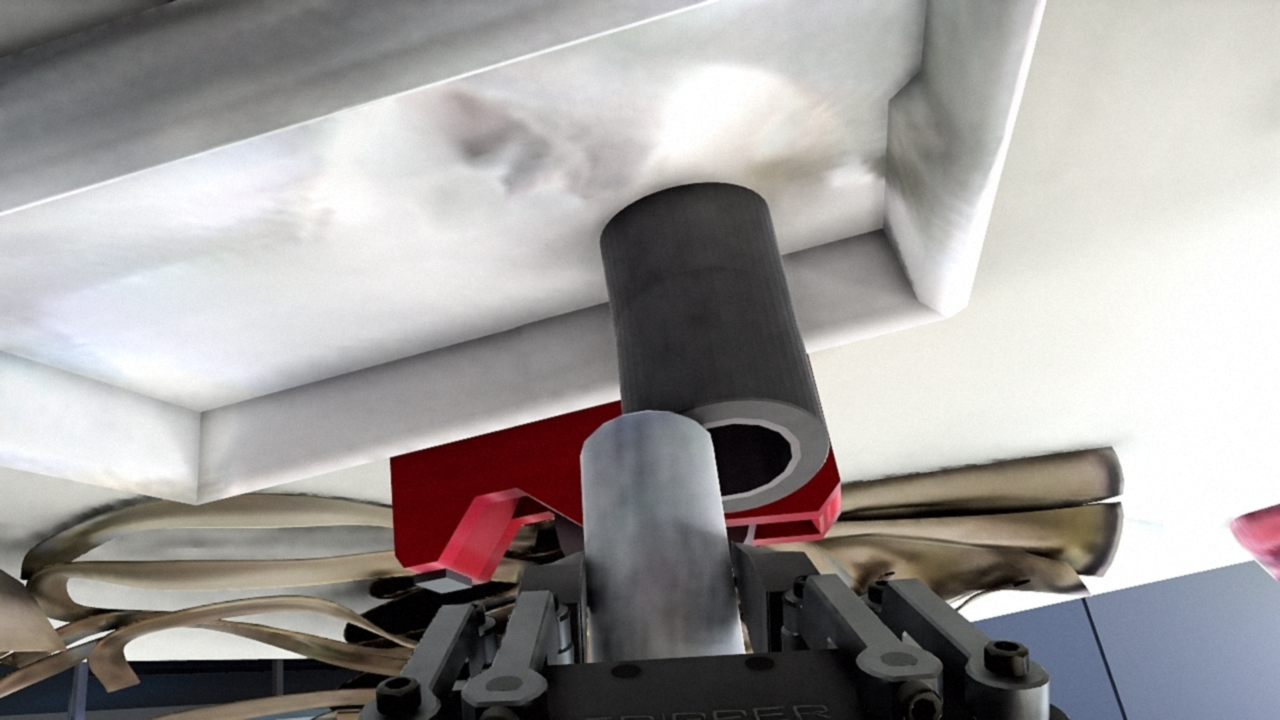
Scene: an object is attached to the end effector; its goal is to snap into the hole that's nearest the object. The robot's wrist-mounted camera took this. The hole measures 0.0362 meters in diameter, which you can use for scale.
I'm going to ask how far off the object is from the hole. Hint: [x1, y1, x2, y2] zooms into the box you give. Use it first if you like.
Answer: [380, 130, 970, 720]
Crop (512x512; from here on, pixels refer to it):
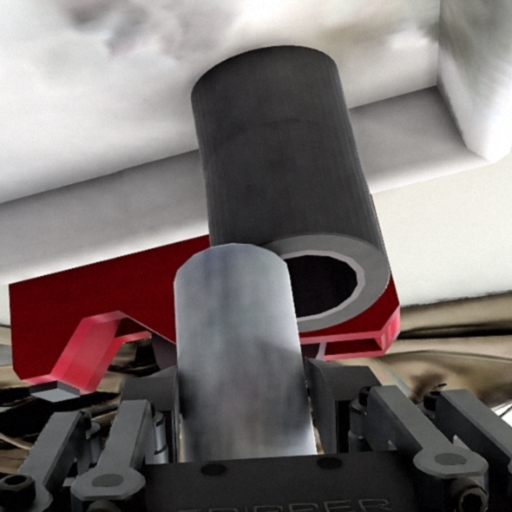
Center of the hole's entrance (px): (302, 288)
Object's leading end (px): (231, 272)
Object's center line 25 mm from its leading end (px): (238, 344)
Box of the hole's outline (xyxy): [246, 254, 357, 317]
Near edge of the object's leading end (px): (224, 241)
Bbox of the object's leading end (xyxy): [175, 240, 285, 301]
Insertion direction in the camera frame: [-0.08, -0.76, 0.64]
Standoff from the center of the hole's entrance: 2.3 mm
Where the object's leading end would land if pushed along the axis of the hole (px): (230, 266)

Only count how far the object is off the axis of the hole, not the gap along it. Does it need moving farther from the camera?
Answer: Yes.

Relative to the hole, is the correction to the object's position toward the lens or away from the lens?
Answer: Away from the lens

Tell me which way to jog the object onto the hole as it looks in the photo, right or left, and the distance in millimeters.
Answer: Right, 22.0 millimeters

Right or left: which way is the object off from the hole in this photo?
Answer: It's off to the left.

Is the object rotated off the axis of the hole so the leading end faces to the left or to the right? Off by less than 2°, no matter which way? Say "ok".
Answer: ok

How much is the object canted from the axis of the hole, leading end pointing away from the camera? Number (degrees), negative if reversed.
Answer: -1
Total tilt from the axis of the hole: 2°
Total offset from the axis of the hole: 28.2 mm
